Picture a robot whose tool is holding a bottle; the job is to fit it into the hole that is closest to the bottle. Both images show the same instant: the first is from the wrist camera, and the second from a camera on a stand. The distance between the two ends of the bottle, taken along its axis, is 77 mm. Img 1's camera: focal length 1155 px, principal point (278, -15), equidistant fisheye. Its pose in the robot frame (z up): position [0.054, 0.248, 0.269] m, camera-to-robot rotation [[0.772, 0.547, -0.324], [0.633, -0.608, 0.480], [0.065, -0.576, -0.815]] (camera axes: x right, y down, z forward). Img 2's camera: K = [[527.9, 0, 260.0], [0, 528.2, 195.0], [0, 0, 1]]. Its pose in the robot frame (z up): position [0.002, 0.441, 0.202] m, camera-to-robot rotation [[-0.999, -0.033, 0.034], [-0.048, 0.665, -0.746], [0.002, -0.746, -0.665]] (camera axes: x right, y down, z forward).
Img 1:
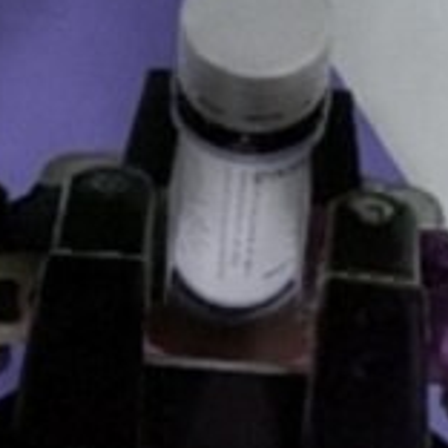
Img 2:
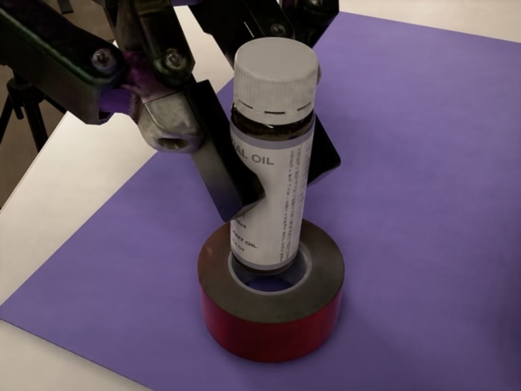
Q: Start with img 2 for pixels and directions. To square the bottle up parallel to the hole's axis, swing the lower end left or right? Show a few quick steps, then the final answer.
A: Lower end at (264, 250)
50 mm back along its center line: (271, 139)
If it were straight, that would be at (265, 133)
The difference has a component of 6.3 px right
At about 3.46 px/mm, that's 6.3 / 3.46 = 1.8 mm
Its rear end leans asin(1.8 / 50) = 2° that way, so its lower end points left
=> Right
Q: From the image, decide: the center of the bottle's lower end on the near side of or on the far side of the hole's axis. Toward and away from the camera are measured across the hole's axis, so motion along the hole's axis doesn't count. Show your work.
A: Img 2: lower end at (264, 250), hole at (269, 260)
Img 1: lower end at (235, 258), hole at (236, 247)
Let g be the gap along the axis, d the offset away from img 2's camera, and s the offset to the right in img 2
s ≈ -1.9 mm
In img 2 it looks 3.7 mm out along the axis: 0.66 g + 0.75 d + 0.01 s = 3.7
In img 1 it looks -2.1 mm out along the axis: 0.38 g - 0.77 d + 0.52 s = -2.1
Solving: g = 2.6 mm, d = 2.7 mm
=> Far side
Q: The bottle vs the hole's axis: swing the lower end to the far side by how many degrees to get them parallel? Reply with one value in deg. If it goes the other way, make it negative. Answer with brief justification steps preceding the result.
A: If it were straight, the bottle would be seen about 42° from end-on
It's seen about 39° from end-on
Its rear end leans 42 - 39 = 3° to the near side, so its lower end points to the far side
=> -3
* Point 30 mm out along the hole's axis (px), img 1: (241, 181)
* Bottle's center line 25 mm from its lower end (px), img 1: (241, 196)
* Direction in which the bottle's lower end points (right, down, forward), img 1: [-0.07, 0.63, 0.77]
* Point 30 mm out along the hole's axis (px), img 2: (270, 197)
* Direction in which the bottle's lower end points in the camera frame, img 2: [-0.04, 0.71, 0.71]
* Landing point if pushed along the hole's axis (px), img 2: (263, 255)
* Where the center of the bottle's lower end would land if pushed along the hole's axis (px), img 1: (234, 263)
